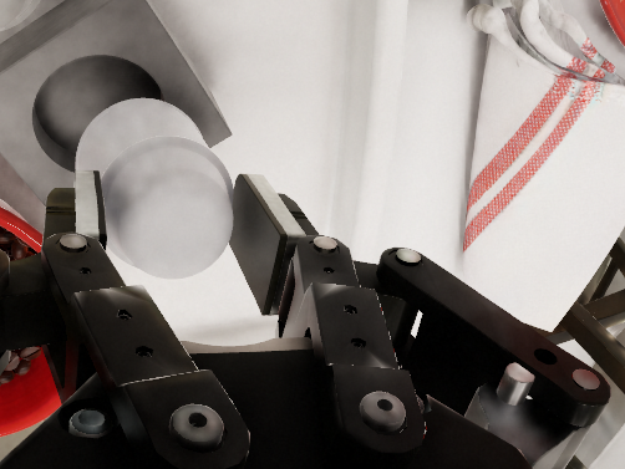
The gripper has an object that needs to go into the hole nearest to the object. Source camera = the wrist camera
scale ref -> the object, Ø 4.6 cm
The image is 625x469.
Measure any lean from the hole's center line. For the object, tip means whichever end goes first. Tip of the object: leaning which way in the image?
Left
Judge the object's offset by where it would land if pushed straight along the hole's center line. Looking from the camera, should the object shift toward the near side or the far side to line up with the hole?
Near side
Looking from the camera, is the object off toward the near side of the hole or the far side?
Far side
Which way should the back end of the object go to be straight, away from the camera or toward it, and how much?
Away from the camera, 15 degrees.
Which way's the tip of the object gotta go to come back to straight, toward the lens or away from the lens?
Toward
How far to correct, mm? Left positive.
12.2 mm
